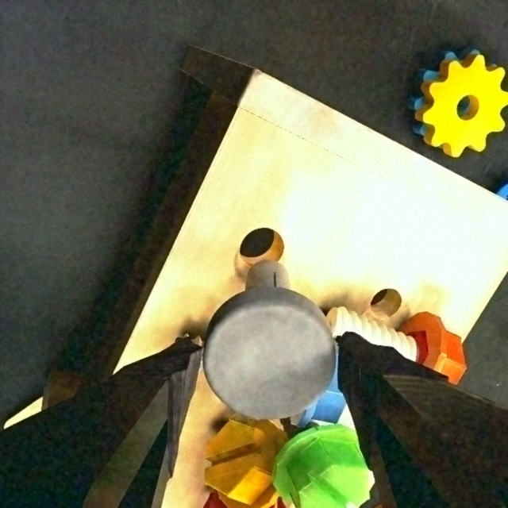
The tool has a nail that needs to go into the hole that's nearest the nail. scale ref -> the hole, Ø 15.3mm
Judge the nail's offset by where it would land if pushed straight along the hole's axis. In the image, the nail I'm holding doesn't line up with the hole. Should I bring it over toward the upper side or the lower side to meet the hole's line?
upper
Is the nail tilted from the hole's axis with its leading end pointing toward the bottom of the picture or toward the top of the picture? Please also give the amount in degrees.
down, 3°
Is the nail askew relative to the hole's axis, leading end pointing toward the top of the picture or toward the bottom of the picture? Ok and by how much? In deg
down, 3°
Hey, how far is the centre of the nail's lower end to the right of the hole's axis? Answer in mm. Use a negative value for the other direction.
-0.7
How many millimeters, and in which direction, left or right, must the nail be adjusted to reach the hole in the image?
0.7 mm, right
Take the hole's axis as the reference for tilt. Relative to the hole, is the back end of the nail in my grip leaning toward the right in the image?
No
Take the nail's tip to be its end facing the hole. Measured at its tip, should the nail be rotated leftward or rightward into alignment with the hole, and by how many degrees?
Leftward, 15°
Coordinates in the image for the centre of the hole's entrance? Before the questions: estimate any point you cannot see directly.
(262, 249)
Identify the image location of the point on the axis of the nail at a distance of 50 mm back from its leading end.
(269, 354)
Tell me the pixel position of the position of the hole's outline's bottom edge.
(261, 270)
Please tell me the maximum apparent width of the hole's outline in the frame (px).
46 px
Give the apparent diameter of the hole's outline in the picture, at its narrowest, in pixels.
40 px
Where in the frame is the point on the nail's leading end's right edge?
(289, 279)
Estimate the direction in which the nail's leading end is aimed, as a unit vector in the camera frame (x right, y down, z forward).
[0.02, -0.33, 0.94]
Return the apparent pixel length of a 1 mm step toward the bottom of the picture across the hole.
2.8
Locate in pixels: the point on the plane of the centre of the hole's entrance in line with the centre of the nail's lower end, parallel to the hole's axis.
(260, 267)
